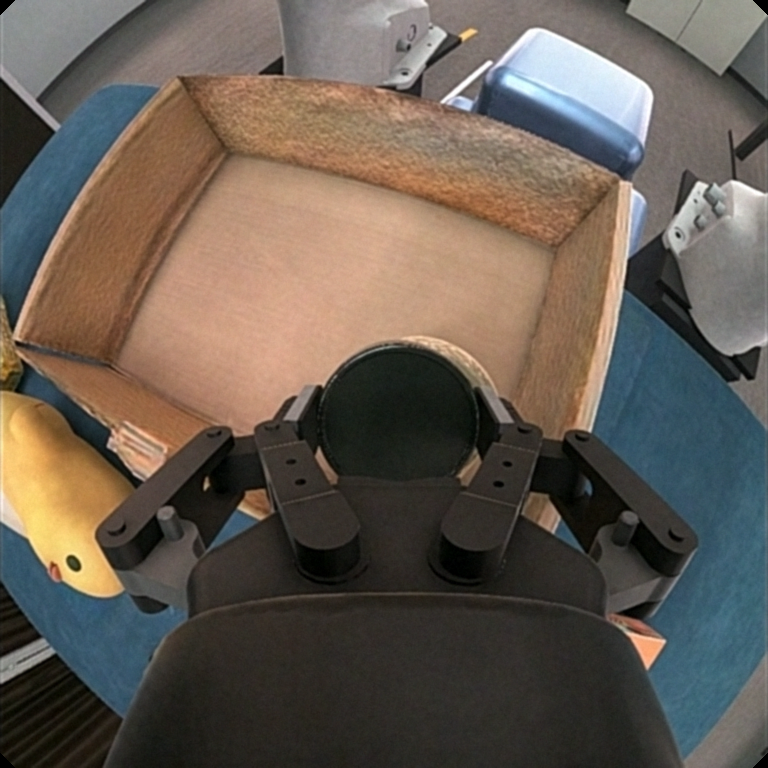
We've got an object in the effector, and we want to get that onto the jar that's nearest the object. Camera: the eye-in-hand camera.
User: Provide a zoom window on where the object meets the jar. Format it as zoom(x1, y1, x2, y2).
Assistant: zoom(210, 270, 530, 590)
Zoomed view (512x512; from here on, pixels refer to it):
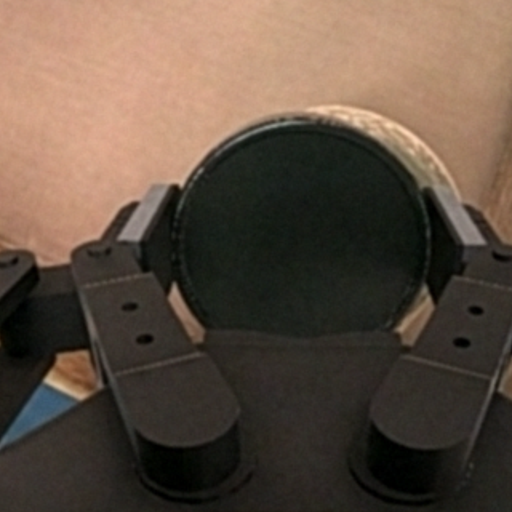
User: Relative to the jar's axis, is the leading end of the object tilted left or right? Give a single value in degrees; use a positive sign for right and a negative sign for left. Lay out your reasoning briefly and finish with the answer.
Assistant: Leading end at [299, 232]
10 mm back along its center line: [300, 244]
If it were straight, that would be at [300, 231]
The difference has a component of 0.3 px right
At about 3.95 px/mm, that's 0.3 / 3.95 = 0.1 mm
Its tail end leans asin(0.1 / 10) = 1° that way, so its leading end points left
So: -1
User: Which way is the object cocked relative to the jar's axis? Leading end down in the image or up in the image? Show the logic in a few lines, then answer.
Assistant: Leading end at [299, 232]
10 mm back along its center line: [300, 244]
If it were straight, that would be at [300, 231]
The difference has a component of 13.1 px down in the image
At about 3.95 px/mm, that's 13.1 / 3.95 = 3.3 mm
Its tail end leans asin(3.3 / 10) = 19° that way, so its leading end points up in the image
So: up
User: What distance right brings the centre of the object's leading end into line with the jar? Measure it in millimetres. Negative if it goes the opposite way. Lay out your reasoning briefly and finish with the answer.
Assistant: Leading end at [299, 232], jar at [352, 227]
Gap along the axis ≈ 13.0 mm
Pushed straight on, it lands at [299, 234]
Its miss has a component of 53.0 px left
Scale that way ≈ 3.42 px/mm
Offset = 53.0 / 3.42 = 15.5 mm
So: 15.5
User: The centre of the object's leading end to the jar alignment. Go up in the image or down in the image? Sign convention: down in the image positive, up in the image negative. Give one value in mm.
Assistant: -2.1
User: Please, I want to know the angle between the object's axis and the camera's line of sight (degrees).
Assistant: 17
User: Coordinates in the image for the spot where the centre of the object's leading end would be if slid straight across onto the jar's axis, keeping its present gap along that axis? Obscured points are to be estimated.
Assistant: [357, 224]
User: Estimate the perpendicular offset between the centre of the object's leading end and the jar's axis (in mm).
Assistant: 15.7
